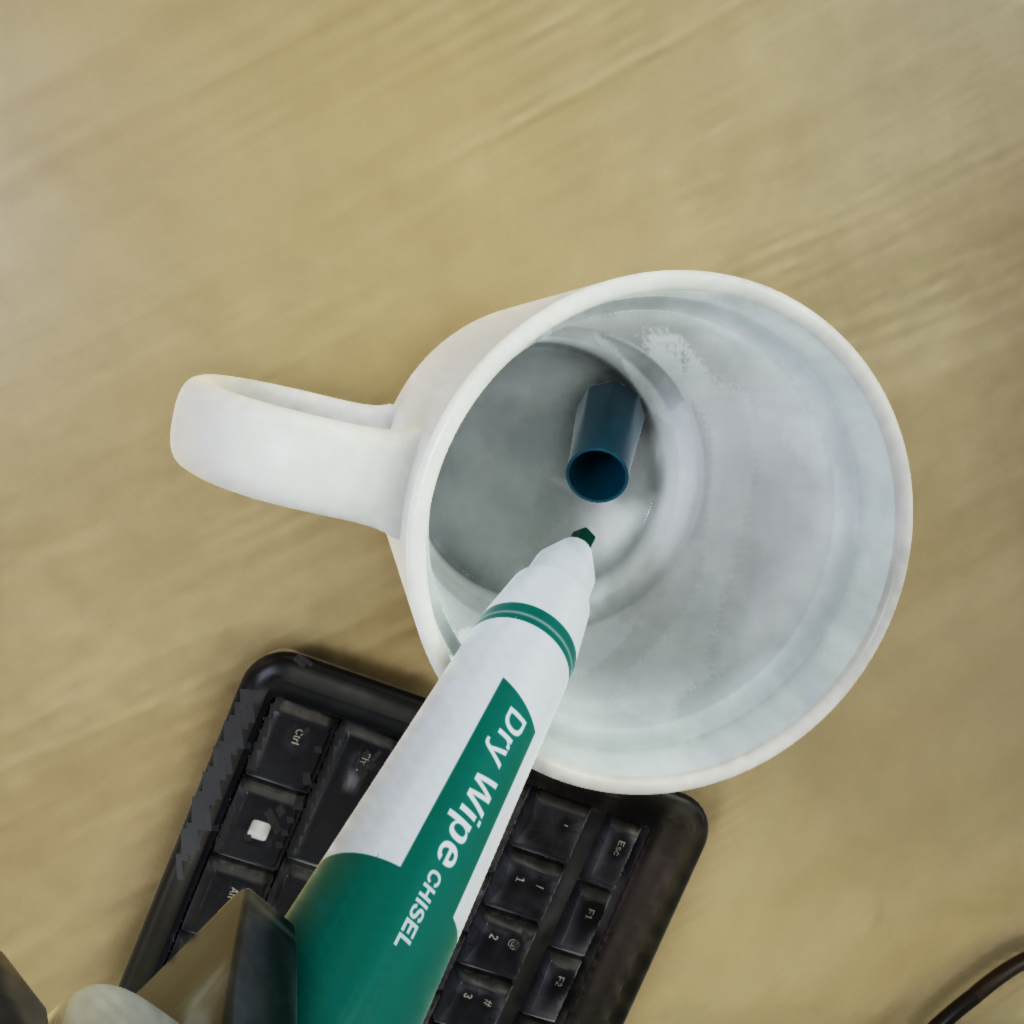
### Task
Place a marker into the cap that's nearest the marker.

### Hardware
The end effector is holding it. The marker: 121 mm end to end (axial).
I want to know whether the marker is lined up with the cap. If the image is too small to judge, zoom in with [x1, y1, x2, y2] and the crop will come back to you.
[490, 420, 750, 680]
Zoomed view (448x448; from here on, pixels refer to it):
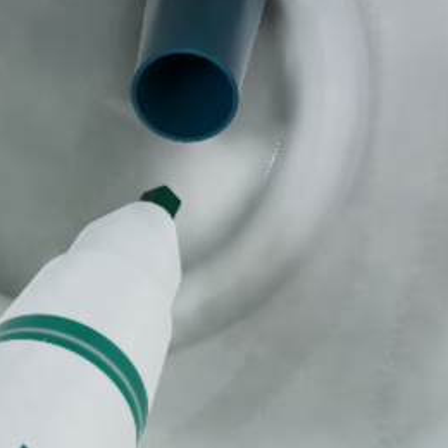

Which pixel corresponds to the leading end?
[159, 195]

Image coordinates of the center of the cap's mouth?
[184, 96]

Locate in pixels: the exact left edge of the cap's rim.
[136, 86]

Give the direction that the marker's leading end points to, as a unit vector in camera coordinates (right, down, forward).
[0.34, -0.48, 0.81]

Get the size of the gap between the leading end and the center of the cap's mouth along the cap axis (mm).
29.0

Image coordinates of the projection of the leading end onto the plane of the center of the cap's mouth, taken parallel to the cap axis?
[186, 76]

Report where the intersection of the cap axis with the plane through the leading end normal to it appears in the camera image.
[157, 217]

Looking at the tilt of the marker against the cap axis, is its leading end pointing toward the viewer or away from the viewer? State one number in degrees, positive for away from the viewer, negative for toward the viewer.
0

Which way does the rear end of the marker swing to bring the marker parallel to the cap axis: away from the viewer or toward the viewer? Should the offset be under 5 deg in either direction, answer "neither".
neither

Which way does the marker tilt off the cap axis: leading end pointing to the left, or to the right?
Right

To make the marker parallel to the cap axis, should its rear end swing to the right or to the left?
Right

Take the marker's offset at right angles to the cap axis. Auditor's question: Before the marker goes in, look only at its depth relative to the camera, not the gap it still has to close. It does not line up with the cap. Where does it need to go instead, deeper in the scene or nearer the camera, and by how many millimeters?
Deeper in the scene, 3.1 mm

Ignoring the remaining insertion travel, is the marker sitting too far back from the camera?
No.
